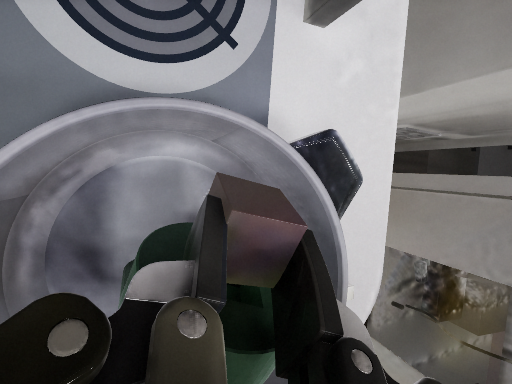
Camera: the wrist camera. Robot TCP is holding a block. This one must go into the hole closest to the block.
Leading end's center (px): (232, 259)
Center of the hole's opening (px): (226, 273)
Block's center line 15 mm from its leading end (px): (248, 223)
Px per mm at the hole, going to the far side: 1.6
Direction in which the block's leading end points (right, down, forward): [-0.38, 0.86, 0.34]
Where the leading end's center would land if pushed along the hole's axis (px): (223, 275)
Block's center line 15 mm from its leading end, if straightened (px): (250, 224)
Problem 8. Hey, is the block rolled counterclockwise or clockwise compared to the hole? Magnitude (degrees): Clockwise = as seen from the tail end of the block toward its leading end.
Counterclockwise, 10 degrees
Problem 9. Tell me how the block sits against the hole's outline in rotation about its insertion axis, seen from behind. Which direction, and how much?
Counterclockwise, 10 degrees
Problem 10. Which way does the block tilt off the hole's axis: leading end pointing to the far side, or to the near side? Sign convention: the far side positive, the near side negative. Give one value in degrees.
+1
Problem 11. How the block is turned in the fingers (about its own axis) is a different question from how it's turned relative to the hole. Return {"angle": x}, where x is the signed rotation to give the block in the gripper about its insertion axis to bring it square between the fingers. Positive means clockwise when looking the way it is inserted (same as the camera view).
{"angle": 10}
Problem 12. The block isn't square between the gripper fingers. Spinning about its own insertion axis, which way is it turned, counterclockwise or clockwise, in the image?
counterclockwise
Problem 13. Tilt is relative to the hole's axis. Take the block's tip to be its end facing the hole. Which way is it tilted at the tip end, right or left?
right
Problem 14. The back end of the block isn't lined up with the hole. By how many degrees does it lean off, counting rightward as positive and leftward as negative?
-3°
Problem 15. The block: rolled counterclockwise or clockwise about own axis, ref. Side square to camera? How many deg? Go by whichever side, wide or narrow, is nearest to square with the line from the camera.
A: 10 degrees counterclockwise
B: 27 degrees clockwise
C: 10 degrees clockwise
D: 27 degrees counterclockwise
D
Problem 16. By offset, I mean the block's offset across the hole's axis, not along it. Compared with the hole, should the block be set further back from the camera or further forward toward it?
Further back
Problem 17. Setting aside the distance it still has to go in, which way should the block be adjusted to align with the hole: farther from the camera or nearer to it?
Farther
